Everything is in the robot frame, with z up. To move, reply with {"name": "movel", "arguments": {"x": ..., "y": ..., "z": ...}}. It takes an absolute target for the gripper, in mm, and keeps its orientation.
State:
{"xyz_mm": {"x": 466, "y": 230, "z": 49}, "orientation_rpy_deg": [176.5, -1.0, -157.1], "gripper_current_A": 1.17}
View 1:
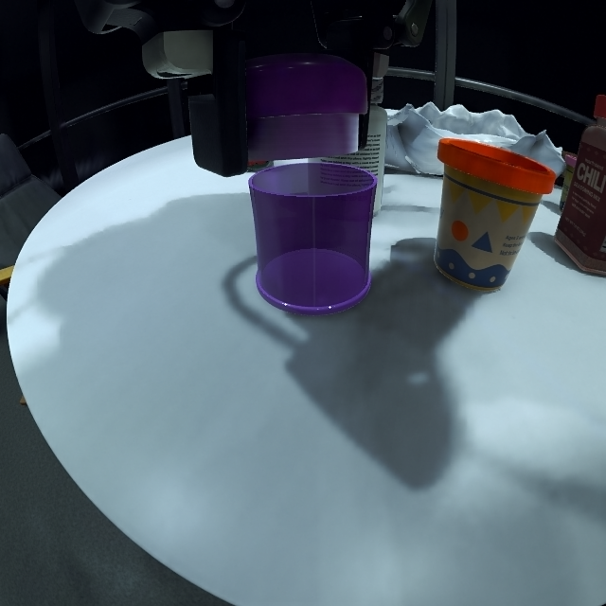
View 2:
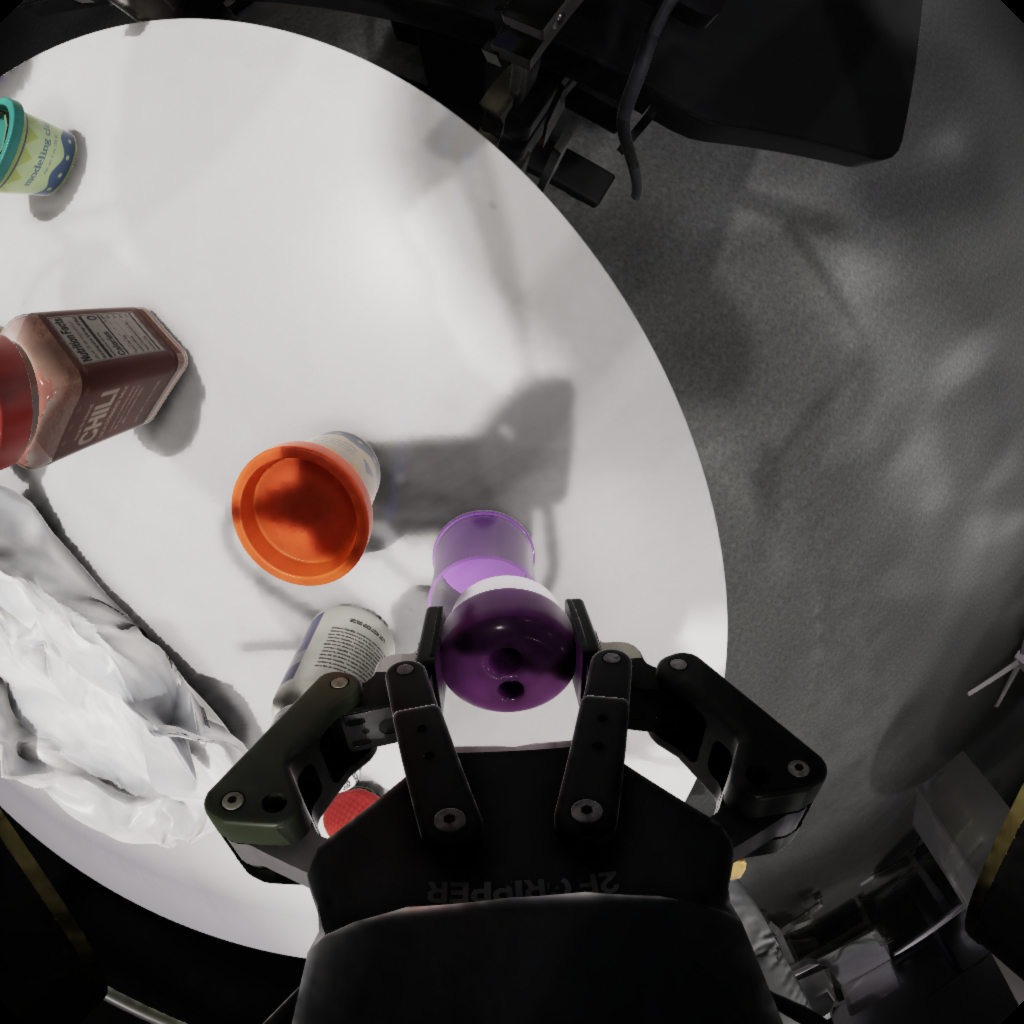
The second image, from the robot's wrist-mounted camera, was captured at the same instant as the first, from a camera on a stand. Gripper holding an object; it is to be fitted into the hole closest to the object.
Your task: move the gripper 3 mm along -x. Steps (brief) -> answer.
Now at {"x": 466, "y": 230, "z": 49}
Move by {"x": -3, "y": 0, "z": 0}
x: 466 - 3 = 463
y: 230 + 0 = 230
z: 49 + 0 = 49
Answer: {"name": "movel", "arguments": {"x": 463, "y": 230, "z": 49}}
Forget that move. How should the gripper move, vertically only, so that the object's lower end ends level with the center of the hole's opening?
{"name": "movel", "arguments": {"x": 466, "y": 230, "z": 39}}
